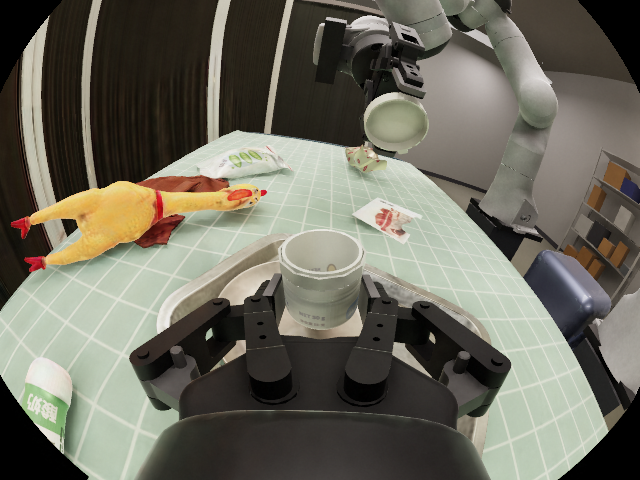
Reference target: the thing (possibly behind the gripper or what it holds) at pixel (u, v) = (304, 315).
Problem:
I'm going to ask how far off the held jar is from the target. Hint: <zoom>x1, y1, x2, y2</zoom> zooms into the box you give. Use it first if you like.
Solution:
<zoom>130, 140, 470, 480</zoom>
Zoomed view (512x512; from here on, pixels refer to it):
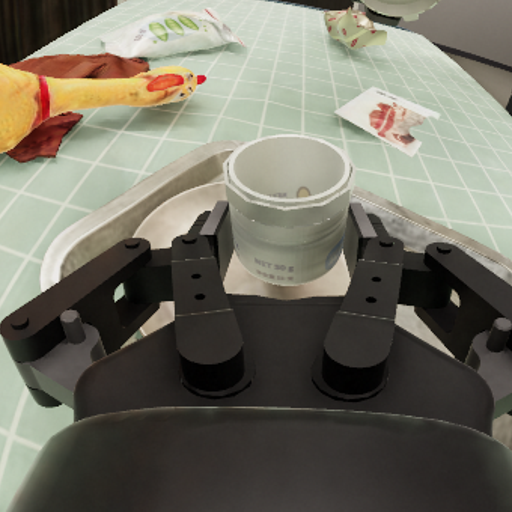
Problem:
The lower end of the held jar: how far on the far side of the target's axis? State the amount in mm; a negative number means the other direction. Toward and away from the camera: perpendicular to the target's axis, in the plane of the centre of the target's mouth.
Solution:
-5.5
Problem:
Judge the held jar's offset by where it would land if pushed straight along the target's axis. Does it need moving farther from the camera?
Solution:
Yes.
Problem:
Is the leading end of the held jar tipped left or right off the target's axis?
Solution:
Right
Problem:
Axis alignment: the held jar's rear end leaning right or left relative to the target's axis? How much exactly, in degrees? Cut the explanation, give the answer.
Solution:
Left, 10°
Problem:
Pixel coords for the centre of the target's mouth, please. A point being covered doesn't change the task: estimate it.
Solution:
(262, 264)
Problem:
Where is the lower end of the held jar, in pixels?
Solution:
(288, 248)
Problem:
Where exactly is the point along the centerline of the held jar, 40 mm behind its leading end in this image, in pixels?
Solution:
(289, 176)
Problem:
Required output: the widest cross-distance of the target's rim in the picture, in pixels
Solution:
264 px
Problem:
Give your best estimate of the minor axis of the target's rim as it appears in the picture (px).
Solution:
206 px
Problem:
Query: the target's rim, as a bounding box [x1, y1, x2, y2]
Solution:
[127, 181, 389, 392]
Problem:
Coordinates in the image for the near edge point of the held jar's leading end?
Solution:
(280, 287)
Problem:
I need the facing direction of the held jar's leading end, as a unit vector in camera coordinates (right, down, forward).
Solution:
[0.00, 0.86, 0.52]
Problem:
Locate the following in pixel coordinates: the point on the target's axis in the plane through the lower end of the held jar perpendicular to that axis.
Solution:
(268, 234)
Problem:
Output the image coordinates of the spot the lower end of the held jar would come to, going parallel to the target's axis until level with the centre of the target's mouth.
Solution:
(280, 277)
